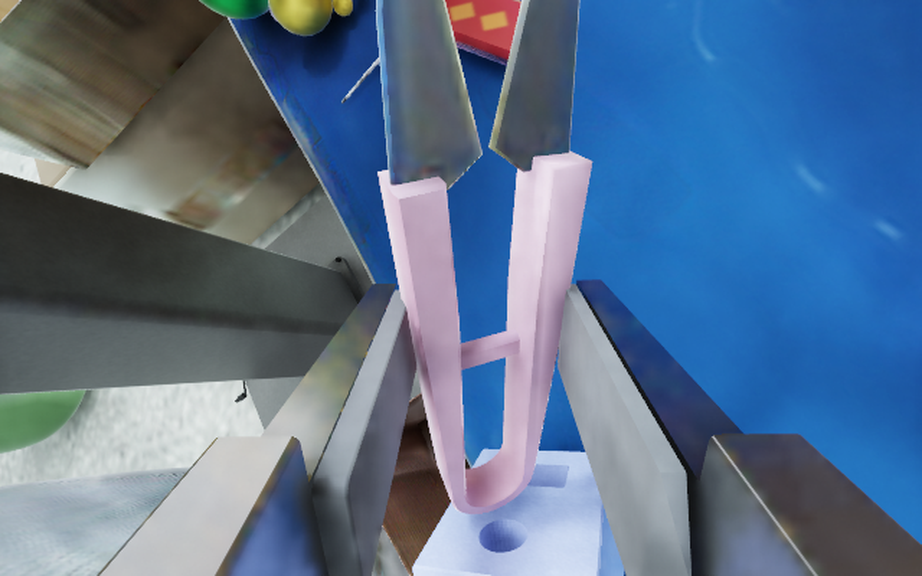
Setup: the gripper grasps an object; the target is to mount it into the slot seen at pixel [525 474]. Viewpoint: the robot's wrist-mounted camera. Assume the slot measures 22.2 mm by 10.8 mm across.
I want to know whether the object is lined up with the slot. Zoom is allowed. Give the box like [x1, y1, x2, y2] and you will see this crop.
[180, 46, 710, 576]
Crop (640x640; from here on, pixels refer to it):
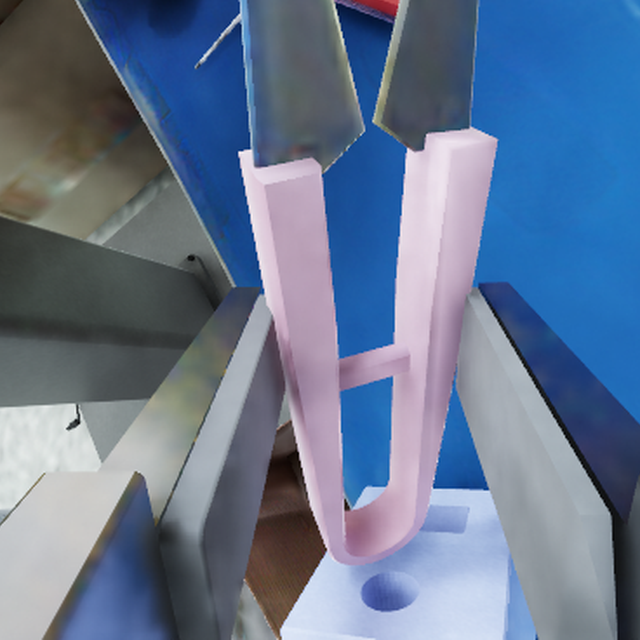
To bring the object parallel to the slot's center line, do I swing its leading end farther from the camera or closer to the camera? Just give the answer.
Closer
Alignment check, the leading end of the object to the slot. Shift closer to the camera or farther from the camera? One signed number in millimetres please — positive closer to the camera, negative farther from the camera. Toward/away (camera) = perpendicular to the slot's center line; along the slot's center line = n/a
-17.7
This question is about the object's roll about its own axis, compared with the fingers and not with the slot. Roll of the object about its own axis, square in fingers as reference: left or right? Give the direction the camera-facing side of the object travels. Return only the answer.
Right
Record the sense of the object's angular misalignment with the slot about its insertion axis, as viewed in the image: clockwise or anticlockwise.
anticlockwise
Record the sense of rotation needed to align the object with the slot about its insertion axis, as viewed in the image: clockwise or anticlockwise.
clockwise
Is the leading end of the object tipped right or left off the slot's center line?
Left
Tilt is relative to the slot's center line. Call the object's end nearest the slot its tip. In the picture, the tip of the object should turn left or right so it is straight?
right
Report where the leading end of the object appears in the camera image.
(368, 538)
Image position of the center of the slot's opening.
(417, 517)
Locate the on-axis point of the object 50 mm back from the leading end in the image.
(368, 333)
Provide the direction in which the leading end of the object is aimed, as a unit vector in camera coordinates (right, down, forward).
[0.03, 0.83, 0.56]
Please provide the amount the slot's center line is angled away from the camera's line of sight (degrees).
60 degrees
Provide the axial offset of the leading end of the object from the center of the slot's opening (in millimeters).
7.0 mm
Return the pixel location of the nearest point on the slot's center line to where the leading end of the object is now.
(413, 487)
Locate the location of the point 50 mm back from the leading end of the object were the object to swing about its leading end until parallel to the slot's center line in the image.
(329, 281)
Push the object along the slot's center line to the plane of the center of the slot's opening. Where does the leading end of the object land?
(373, 572)
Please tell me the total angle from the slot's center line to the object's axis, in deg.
28 degrees
